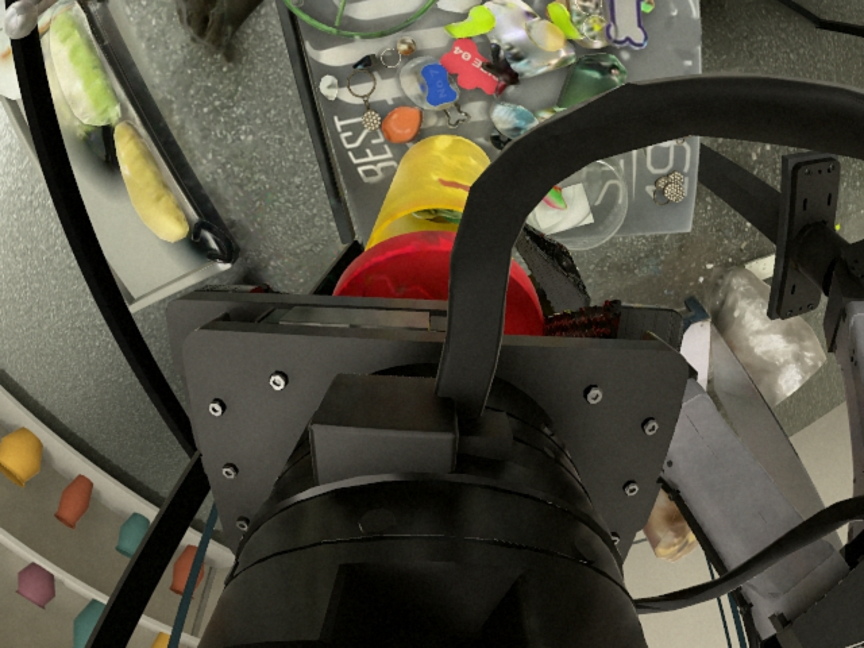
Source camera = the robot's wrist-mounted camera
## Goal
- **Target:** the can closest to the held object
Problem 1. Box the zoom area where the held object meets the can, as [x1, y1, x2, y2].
[240, 130, 620, 510]
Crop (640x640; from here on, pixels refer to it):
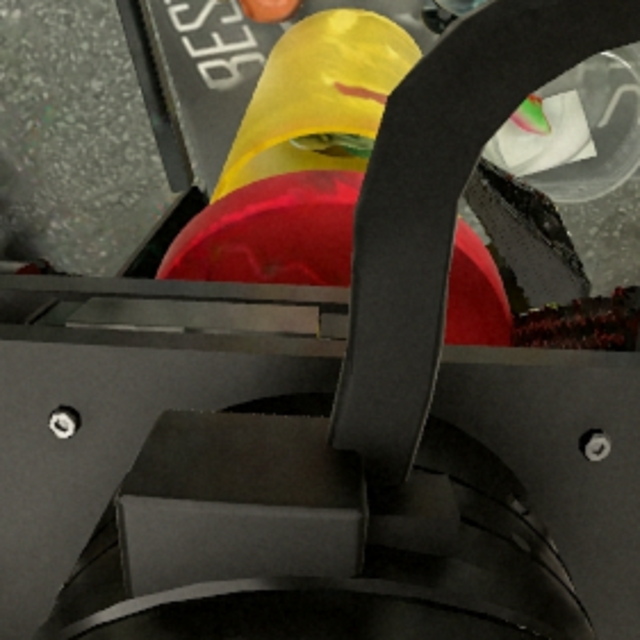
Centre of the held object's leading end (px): (328, 332)
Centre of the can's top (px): (333, 247)
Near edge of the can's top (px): (339, 125)
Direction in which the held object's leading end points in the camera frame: [0.03, -0.60, 0.80]
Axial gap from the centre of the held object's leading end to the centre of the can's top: 57.7 mm
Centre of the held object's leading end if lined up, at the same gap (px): (326, 365)
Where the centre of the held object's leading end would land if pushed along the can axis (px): (334, 218)

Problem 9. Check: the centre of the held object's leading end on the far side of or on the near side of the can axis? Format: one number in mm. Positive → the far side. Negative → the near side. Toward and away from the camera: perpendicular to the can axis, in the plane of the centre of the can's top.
-10.5

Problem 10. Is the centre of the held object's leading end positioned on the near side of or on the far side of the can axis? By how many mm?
10.5 mm to the near side

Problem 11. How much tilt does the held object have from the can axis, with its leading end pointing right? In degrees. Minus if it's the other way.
-1
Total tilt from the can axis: 1°
